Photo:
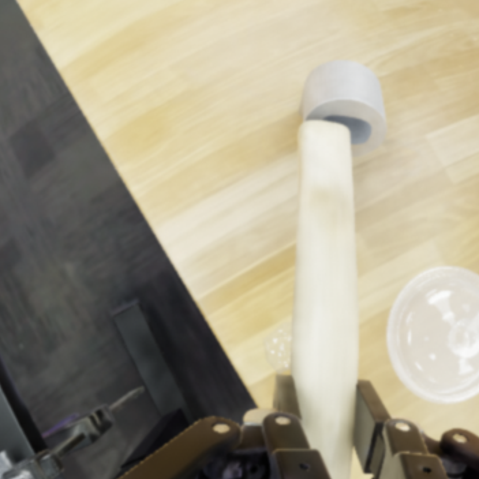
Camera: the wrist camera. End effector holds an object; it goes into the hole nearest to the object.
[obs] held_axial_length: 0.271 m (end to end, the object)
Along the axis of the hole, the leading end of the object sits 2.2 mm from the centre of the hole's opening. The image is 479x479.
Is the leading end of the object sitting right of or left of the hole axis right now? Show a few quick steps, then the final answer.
Leading end at (323, 132), hole at (345, 130)
Gap along the axis ≈ 2.2 mm
Pushed straight in, it lands at (323, 129)
Its miss has a component of 21.4 px left
Scale that way ≈ 1.87 px/mm
Offset = 21.4 / 1.87 = 11.4 mm
Final answer: Left
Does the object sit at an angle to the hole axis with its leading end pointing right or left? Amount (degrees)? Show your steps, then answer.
Leading end at (323, 132)
50 mm back along its center line: (325, 204)
If it were straight, that would be at (323, 200)
The difference has a component of 1.2 px right
At about 2.12 px/mm, that's 1.2 / 2.12 = 0.6 mm
Its rear end leans asin(0.6 / 50) = 1° that way, so its leading end points left
Final answer: 1° left
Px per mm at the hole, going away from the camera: 1.3
